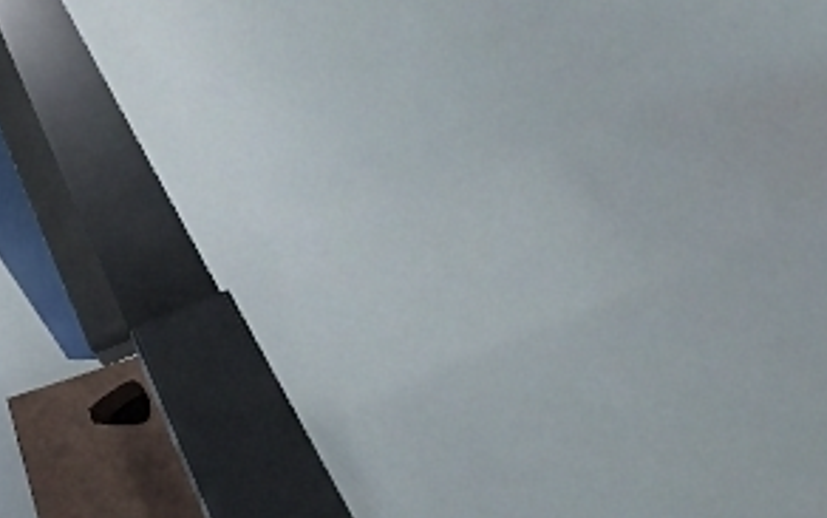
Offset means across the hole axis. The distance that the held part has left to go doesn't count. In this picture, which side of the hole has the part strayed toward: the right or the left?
It has strayed toward the left.

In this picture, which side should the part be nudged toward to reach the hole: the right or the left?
It should be nudged toward the right.

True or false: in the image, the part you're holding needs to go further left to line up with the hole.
False

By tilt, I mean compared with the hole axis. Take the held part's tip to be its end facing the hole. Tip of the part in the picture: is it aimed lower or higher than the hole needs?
lower

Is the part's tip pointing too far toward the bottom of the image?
Yes

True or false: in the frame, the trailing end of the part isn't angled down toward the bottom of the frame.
True

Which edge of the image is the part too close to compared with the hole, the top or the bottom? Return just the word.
top

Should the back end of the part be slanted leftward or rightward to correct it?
It should be slanted leftward.

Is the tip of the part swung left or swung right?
It's swung left.
